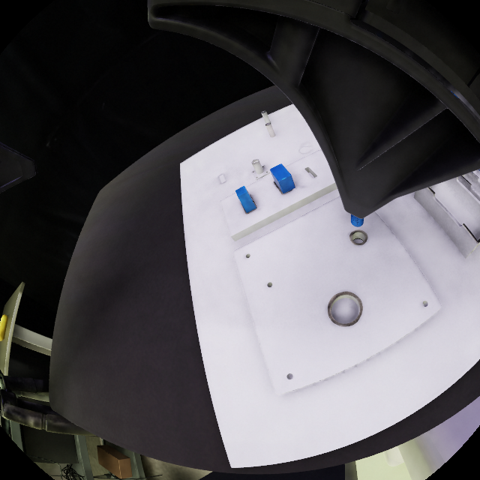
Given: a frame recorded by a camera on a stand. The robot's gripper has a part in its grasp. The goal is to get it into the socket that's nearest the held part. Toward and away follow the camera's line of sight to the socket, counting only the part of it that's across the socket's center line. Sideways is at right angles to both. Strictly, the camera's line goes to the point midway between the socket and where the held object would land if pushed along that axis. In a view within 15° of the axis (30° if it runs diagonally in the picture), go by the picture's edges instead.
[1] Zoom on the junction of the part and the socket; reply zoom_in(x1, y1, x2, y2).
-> zoom_in(300, 180, 400, 280)
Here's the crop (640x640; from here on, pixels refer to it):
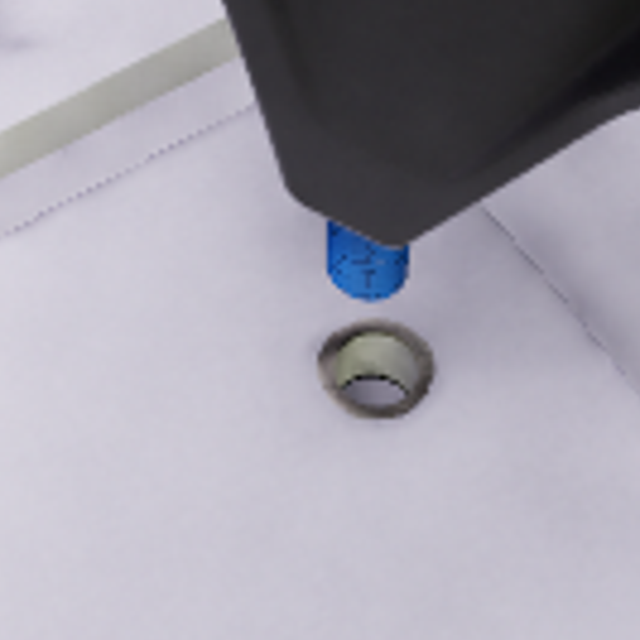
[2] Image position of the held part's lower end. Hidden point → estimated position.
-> (367, 269)
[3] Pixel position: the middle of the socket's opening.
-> (376, 368)
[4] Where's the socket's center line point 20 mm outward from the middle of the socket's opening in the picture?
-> (384, 253)
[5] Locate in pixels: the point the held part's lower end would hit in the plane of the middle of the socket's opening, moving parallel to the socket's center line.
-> (362, 360)
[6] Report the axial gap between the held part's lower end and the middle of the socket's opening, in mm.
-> 16.3 mm
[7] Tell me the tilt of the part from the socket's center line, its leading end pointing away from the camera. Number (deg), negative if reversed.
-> 0
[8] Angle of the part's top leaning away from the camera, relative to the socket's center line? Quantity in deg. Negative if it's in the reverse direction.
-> 0
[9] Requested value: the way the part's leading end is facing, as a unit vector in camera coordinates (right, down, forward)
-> [0.43, 0.52, 0.74]
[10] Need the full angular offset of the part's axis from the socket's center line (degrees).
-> 1°
